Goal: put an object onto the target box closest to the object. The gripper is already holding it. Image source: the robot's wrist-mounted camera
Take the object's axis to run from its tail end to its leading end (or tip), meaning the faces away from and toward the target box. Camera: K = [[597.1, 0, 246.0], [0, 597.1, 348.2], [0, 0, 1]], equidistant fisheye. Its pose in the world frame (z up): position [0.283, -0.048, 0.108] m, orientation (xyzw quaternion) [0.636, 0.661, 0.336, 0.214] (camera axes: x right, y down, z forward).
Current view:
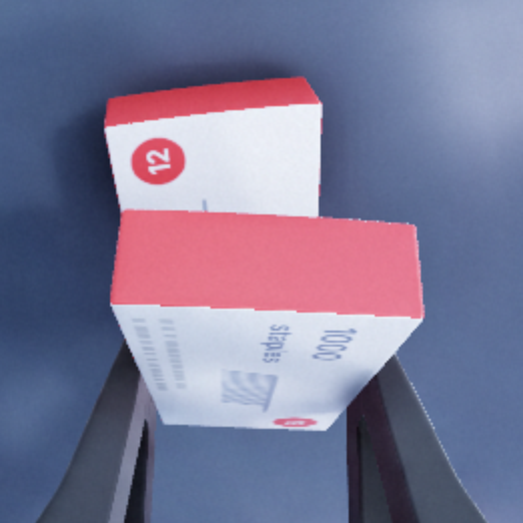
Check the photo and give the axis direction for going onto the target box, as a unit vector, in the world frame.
[0.00, 0.00, -1.00]

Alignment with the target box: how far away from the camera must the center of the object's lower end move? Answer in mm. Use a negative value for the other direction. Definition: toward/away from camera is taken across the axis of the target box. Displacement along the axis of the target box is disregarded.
2.9

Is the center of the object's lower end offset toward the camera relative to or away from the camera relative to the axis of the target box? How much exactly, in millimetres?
2.9 mm toward

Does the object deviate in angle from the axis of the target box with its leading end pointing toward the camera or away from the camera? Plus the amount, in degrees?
24° toward

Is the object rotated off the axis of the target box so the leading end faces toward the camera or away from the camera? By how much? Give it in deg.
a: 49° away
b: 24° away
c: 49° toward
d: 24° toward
d

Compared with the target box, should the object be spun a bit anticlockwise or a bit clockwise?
anticlockwise

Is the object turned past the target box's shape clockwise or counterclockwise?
clockwise

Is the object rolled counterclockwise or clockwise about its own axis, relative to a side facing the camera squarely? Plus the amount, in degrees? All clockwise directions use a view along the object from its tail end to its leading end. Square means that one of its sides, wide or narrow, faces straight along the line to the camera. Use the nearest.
3° clockwise

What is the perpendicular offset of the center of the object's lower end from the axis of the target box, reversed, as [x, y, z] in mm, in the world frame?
[3.6, -2.6, 0.0]

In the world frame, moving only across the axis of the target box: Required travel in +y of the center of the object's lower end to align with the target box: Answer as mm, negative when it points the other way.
-2.6

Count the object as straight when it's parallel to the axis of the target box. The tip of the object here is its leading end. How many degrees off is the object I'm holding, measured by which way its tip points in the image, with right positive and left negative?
13°

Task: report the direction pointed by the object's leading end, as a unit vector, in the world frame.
[-0.43, 0.12, -0.89]

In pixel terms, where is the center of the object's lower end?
[255, 316]

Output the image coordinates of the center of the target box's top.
[226, 270]

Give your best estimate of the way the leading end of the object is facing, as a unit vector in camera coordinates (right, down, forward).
[0.03, -0.95, 0.32]

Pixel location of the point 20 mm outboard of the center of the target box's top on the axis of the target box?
[241, 343]

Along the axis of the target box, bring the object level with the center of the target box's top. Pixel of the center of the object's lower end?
[241, 255]
